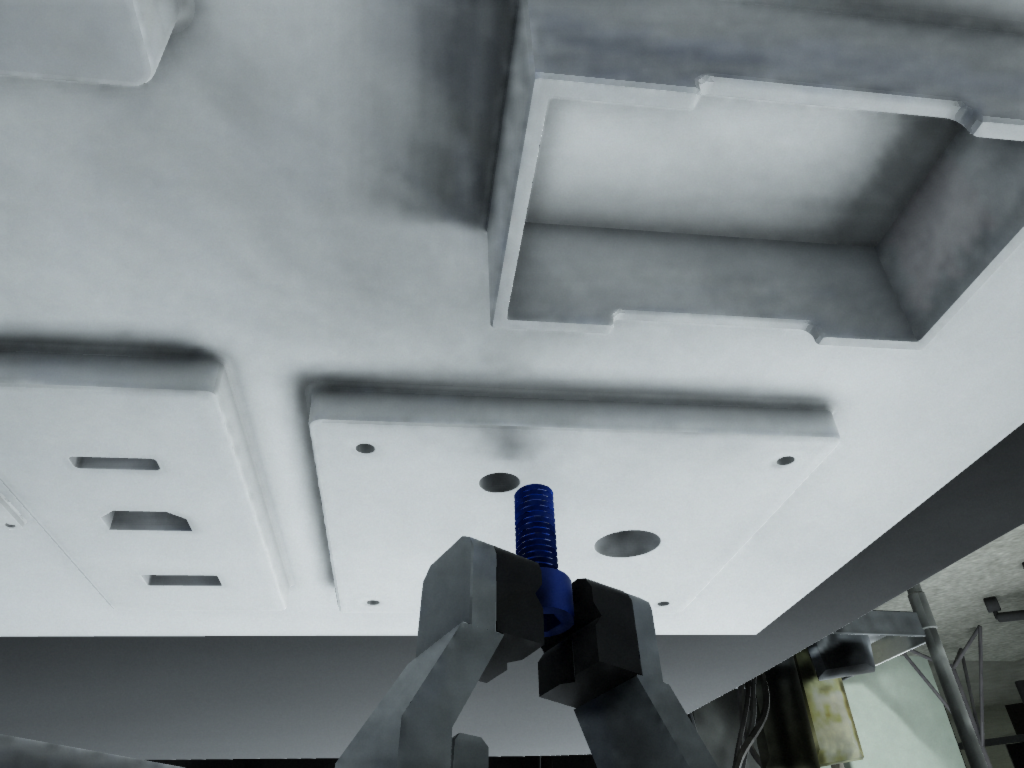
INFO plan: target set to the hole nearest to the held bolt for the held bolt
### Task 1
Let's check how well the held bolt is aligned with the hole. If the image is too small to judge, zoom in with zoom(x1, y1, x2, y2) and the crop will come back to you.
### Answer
zoom(330, 410, 640, 720)
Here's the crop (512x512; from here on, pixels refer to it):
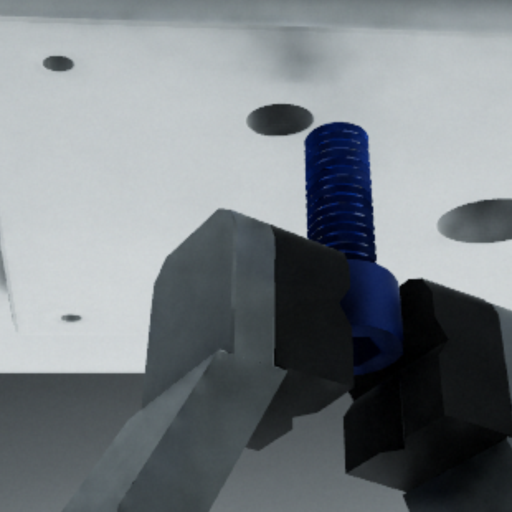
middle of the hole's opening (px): [279, 120]
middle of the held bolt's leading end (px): [336, 139]
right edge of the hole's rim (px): [312, 119]
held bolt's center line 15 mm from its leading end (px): [341, 245]
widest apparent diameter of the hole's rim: 66 px
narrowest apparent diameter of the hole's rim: 31 px
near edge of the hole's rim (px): [278, 104]
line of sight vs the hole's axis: 62°
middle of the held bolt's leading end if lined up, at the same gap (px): [281, 170]
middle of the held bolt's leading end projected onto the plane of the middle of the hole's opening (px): [332, 88]

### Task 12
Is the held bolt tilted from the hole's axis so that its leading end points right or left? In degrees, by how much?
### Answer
1° right

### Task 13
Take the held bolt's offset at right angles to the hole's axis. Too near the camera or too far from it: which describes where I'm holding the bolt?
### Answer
Too near the camera.

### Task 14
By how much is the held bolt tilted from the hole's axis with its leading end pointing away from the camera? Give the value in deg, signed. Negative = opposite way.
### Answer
+8

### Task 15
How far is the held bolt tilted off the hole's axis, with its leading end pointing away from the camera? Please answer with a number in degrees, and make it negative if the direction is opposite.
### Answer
+8
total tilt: 8°
